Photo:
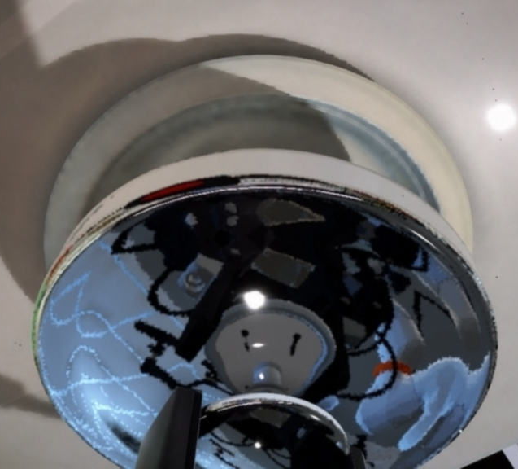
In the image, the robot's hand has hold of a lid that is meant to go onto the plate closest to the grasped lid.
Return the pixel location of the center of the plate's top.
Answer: [264, 282]
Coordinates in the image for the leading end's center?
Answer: [269, 343]
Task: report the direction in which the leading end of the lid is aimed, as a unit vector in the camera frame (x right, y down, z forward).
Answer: [-0.01, -0.54, 0.84]
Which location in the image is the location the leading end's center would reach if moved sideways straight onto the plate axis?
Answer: [265, 337]
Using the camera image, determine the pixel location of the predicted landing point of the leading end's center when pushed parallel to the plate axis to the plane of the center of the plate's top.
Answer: [268, 287]
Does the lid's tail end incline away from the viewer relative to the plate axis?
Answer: yes
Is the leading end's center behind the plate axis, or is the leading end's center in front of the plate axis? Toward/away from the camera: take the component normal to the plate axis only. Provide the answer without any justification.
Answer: behind
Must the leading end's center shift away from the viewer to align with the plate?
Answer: no
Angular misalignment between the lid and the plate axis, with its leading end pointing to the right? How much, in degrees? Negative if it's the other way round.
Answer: 4
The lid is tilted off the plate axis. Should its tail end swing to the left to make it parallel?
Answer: no
